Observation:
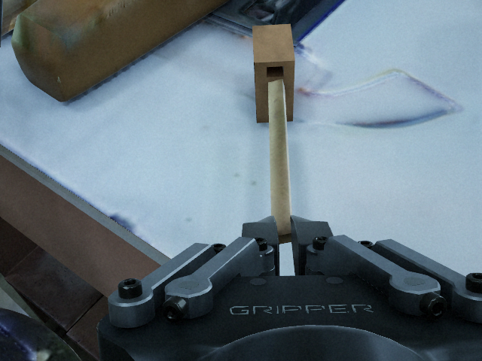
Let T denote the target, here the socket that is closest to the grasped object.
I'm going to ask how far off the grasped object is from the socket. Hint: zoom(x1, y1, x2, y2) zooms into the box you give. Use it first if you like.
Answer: zoom(220, 40, 320, 140)
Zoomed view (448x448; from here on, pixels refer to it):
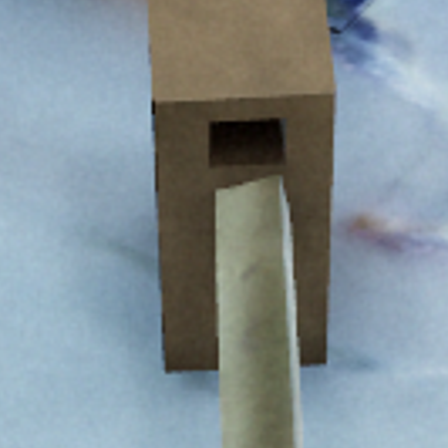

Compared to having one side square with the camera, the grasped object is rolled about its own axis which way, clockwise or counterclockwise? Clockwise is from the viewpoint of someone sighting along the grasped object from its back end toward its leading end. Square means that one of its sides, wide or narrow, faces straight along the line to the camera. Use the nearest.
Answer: Counterclockwise
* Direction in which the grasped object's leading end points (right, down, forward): [0.02, -0.72, 0.69]
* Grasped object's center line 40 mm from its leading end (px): (261, 403)
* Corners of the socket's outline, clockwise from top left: (208, 122), (287, 118), (286, 163), (209, 167)

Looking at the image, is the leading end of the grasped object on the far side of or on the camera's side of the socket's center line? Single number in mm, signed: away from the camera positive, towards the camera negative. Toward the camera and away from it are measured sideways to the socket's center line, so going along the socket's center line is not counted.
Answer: 2

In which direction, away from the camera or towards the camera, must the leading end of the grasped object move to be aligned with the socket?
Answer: Towards

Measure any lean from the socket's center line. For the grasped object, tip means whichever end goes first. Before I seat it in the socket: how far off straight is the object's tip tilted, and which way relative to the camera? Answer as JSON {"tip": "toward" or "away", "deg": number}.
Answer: {"tip": "away", "deg": 5}

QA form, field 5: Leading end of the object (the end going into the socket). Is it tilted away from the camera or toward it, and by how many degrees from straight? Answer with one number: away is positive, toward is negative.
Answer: 5°
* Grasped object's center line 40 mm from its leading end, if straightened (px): (272, 426)
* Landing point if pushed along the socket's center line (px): (248, 157)
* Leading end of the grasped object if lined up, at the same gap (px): (251, 187)
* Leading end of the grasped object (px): (252, 201)
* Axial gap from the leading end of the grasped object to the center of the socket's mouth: 9 mm

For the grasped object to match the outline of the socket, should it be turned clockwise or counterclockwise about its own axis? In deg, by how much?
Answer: Clockwise, 15°

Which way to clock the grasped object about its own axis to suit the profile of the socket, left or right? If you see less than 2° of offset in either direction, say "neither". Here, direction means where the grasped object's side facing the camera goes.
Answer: Right

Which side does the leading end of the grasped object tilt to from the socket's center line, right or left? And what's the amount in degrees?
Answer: Right, 1°

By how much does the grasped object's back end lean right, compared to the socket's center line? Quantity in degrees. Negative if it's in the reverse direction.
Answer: -1
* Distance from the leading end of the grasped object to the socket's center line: 2 mm
